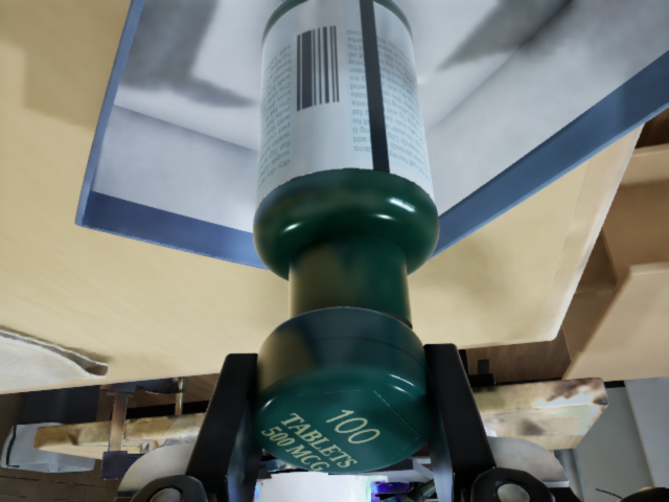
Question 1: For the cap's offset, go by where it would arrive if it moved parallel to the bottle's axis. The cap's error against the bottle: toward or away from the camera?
Toward
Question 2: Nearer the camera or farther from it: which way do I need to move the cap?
Farther from it.
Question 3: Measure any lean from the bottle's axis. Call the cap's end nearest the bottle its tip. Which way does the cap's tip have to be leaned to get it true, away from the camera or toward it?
Toward
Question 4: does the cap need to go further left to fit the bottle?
no
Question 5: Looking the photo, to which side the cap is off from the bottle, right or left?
Left
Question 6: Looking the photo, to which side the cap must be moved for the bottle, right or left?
Right
